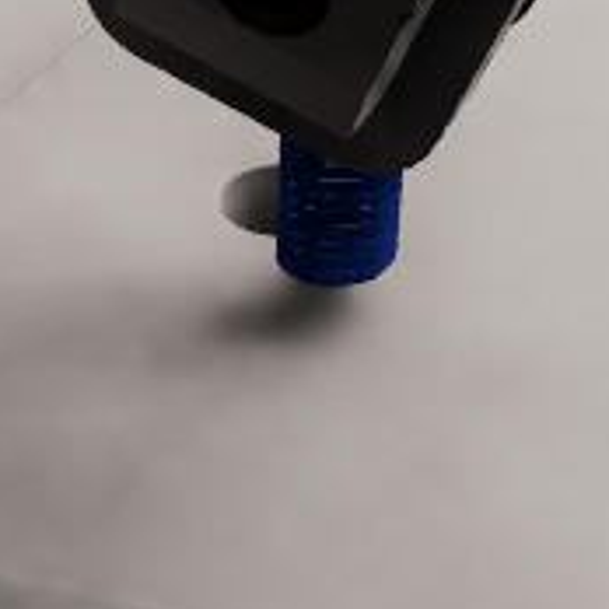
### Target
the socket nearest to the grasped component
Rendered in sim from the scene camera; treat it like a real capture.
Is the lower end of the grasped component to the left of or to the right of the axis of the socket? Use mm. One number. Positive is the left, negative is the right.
-3.9

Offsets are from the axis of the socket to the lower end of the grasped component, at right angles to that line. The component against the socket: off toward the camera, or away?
toward the camera

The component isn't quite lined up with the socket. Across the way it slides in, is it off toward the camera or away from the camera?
toward
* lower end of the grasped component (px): x=337, y=256
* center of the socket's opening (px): x=283, y=199
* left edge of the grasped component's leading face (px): x=275, y=255
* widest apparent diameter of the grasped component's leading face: 122 px
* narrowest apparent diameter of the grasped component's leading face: 70 px
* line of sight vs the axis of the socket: 53.6°
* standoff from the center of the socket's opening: 3.3 mm
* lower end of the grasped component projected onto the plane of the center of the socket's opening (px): x=333, y=292
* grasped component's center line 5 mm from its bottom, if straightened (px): x=342, y=199
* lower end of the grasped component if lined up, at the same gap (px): x=285, y=163
